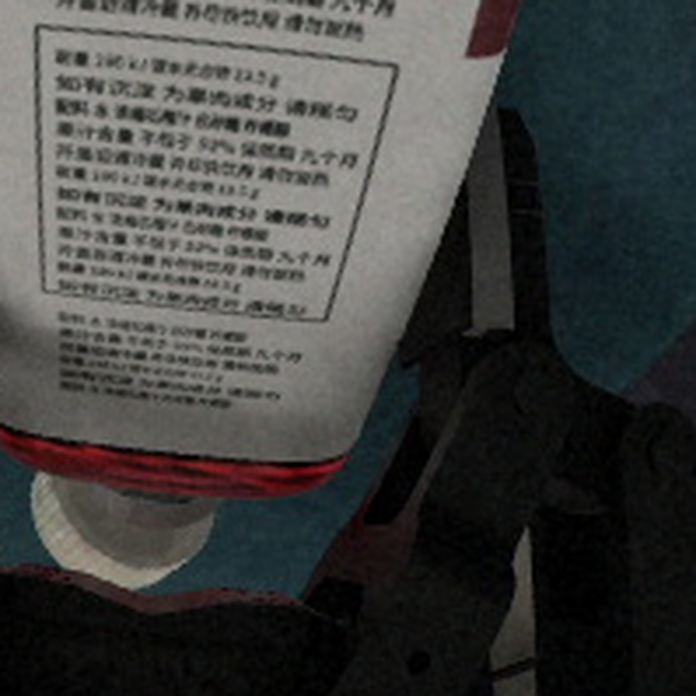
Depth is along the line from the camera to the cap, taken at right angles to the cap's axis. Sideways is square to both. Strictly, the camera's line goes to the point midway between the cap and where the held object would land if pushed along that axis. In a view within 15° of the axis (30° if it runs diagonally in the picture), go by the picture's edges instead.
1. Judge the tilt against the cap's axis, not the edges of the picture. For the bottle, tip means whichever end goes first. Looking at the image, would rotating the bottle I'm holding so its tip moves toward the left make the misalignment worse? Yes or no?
No
